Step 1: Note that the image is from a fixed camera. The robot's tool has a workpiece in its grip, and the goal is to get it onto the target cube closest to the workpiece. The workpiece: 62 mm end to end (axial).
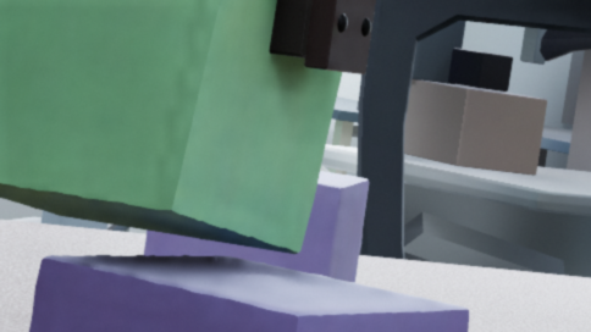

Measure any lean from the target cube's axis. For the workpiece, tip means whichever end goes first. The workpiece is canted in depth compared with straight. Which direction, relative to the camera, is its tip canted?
Toward the camera
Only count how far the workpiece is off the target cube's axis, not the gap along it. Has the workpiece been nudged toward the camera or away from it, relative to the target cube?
Away from it
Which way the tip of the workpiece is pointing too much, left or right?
It points too much to the left.
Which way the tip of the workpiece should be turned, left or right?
It should be turned to the right.
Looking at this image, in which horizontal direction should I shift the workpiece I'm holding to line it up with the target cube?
To the right.
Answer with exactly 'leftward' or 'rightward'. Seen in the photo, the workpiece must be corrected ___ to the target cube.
rightward
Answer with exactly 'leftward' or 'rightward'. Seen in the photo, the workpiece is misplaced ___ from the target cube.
leftward
